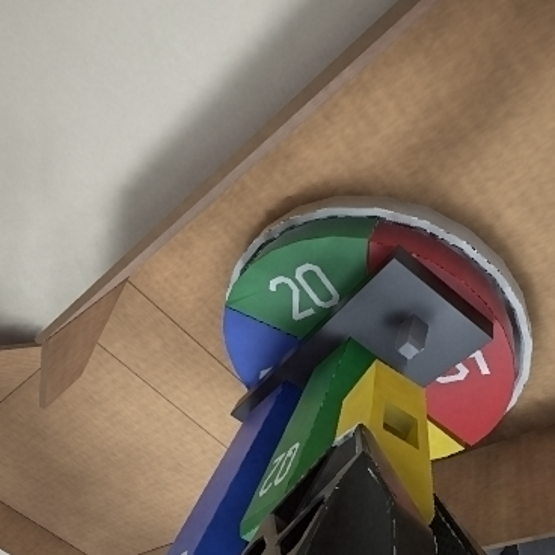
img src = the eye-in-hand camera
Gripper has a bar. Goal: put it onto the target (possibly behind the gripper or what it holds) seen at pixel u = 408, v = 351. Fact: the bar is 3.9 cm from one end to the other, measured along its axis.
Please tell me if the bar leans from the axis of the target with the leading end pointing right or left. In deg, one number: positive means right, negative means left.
-7.0
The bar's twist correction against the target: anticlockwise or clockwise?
The twist correction is clockwise.
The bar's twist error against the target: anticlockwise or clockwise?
The twist error is anticlockwise.
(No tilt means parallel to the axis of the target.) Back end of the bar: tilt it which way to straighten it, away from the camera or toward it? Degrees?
Away from the camera, 15.4°
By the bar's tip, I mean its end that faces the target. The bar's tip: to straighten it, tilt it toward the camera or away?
Toward, by 15.4°.
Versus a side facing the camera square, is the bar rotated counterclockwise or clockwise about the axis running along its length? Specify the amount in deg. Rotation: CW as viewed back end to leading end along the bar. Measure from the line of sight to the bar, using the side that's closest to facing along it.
Clockwise, 32.0 degrees
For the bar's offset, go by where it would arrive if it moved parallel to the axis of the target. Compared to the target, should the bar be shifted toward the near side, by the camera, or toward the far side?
Toward the far side, 6.6 mm.
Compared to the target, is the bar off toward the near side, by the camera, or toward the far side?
Toward the near side, 6.6 mm.
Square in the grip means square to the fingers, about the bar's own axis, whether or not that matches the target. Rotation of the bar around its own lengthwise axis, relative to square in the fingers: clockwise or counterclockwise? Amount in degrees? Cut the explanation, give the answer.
Counterclockwise, 14.2 degrees
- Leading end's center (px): (383, 395)
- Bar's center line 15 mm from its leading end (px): (381, 436)
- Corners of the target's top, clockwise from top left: (394, 350), (407, 340), (422, 352), (409, 362)
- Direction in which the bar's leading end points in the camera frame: [0.00, -0.33, 0.94]
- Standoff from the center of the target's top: 23.8 mm
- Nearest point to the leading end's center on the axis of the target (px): (392, 416)
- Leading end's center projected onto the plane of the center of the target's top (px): (401, 331)
